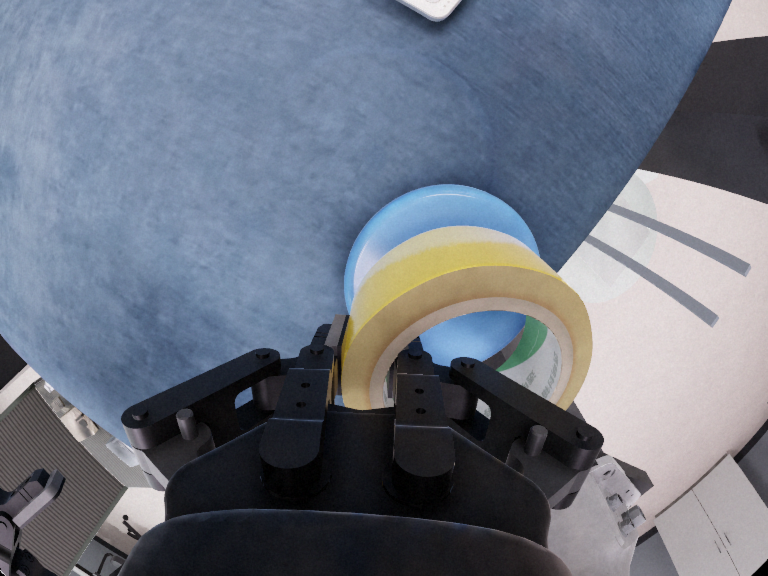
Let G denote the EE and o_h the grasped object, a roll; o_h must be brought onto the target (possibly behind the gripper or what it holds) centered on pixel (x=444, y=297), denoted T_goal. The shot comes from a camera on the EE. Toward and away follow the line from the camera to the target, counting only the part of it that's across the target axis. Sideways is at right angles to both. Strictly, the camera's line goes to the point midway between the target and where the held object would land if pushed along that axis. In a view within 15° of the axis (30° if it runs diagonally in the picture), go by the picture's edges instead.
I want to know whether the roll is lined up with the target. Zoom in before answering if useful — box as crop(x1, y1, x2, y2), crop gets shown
crop(250, 140, 600, 490)
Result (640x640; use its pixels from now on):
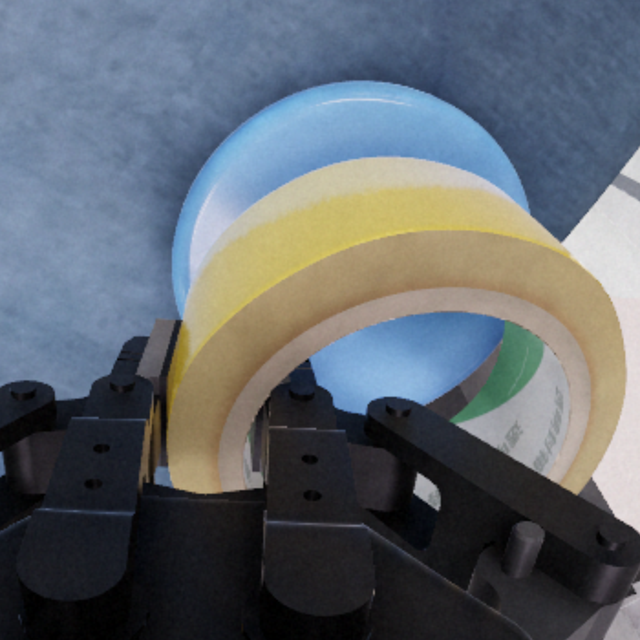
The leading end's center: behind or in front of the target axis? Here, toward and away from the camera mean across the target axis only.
behind
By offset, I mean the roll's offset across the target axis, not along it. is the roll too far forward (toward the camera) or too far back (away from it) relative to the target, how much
too far back, 14.7 mm
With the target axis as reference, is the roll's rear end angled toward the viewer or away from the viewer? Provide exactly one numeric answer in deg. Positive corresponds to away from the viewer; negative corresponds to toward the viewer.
3
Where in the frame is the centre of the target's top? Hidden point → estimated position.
[356, 288]
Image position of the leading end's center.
[375, 341]
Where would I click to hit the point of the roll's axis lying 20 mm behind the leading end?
[390, 383]
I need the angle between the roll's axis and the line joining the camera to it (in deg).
35°
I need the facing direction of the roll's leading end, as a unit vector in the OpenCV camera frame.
[-0.01, -0.45, 0.89]
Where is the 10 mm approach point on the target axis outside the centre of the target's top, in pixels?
[361, 304]
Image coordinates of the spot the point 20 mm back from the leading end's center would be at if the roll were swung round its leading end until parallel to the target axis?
[389, 380]
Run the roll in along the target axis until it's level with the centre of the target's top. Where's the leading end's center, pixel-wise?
[372, 330]
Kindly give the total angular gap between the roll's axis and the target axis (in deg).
3°
